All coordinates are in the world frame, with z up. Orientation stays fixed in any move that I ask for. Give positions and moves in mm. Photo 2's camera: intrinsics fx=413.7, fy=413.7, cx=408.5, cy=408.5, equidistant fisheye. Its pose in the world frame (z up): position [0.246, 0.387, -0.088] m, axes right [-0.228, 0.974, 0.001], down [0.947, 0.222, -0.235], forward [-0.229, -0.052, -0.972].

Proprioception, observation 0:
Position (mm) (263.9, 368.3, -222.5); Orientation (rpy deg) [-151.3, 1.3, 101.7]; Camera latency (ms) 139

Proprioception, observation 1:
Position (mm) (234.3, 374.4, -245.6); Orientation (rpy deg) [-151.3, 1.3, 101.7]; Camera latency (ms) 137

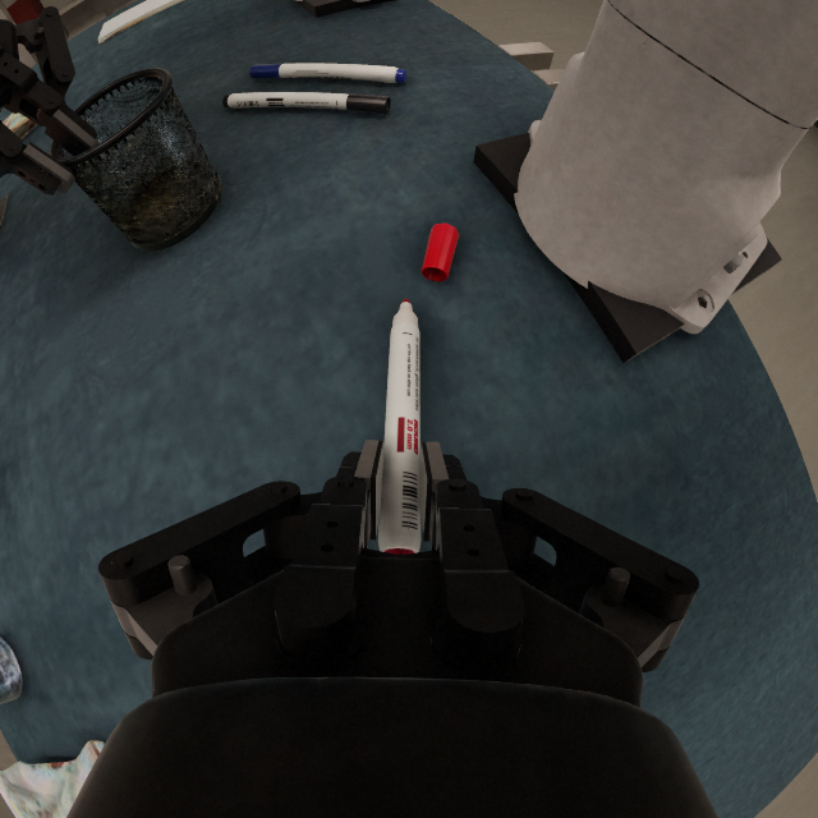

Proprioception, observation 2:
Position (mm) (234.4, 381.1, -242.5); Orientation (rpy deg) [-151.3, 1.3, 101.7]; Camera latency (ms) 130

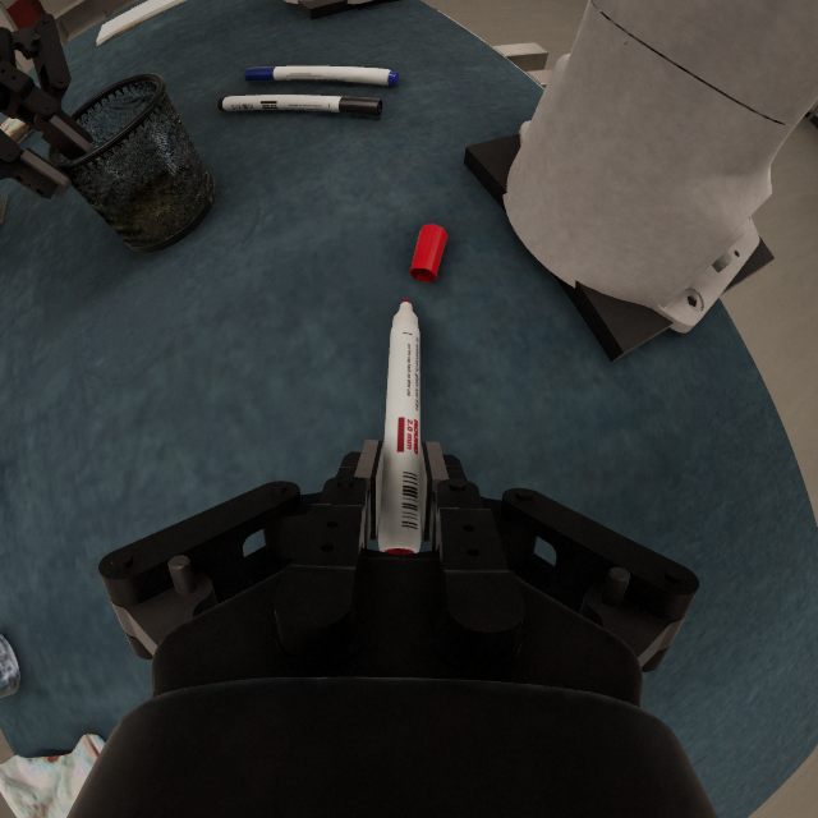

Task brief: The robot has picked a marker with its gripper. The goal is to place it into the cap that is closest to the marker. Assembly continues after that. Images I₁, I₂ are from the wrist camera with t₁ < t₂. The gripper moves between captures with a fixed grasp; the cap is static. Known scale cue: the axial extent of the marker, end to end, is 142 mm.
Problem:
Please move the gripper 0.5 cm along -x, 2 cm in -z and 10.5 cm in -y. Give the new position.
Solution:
(229.4, 276.1, -262.5)
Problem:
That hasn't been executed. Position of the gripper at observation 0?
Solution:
(263.9, 368.3, -222.5)
